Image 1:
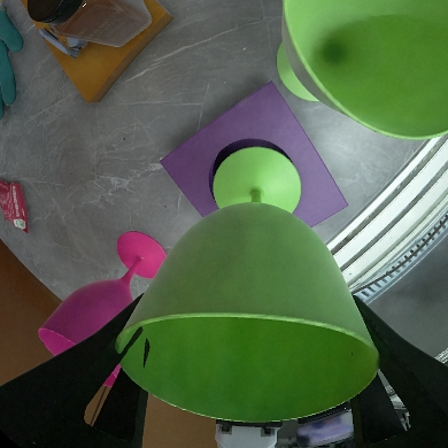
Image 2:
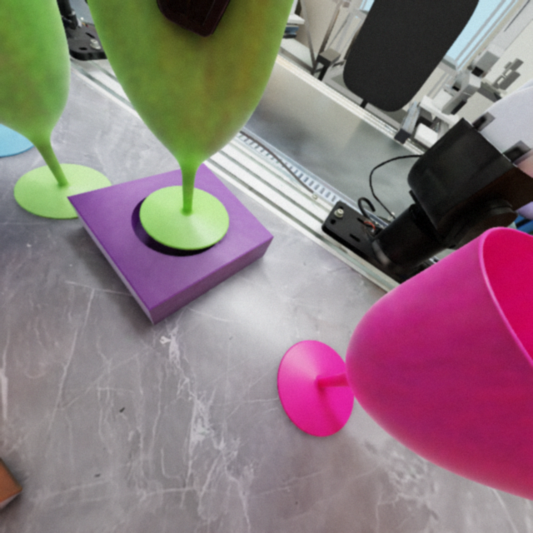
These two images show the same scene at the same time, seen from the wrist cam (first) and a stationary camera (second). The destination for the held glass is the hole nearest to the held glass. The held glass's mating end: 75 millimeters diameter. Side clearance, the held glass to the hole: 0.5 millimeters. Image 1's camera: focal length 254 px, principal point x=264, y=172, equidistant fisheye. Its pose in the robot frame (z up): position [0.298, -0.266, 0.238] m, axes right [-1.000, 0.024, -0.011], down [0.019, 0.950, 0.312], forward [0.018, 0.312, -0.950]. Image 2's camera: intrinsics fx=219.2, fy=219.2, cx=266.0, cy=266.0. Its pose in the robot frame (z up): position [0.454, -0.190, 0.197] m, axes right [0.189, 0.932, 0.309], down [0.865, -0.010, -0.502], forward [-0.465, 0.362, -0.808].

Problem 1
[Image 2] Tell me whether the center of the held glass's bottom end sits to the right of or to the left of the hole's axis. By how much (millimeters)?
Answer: right, 5.7 mm

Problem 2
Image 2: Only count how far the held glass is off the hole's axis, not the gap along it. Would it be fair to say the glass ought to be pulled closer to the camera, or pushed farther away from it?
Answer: pulled

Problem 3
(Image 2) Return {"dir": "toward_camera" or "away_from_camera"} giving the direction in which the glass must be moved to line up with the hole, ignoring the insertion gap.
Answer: {"dir": "toward_camera"}

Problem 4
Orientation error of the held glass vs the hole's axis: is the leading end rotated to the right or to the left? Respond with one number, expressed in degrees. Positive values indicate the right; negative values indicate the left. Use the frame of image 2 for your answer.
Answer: 0

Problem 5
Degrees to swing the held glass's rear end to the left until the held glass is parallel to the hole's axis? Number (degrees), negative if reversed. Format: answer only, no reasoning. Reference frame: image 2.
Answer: 0

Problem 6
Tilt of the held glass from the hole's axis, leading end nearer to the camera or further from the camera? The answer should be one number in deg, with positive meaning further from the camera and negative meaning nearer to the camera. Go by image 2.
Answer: -1
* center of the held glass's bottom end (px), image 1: x=256, y=189
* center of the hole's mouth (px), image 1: x=252, y=182
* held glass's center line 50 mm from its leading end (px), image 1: x=255, y=218
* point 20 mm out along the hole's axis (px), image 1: x=251, y=191
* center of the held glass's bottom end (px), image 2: x=187, y=216
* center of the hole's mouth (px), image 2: x=180, y=220
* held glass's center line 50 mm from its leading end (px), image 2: x=188, y=167
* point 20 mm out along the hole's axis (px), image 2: x=180, y=204
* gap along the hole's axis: 2.2 mm
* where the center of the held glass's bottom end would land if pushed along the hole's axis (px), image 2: x=187, y=217
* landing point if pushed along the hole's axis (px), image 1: x=257, y=188

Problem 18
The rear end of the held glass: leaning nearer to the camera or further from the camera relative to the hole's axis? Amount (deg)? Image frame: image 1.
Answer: 0 degrees
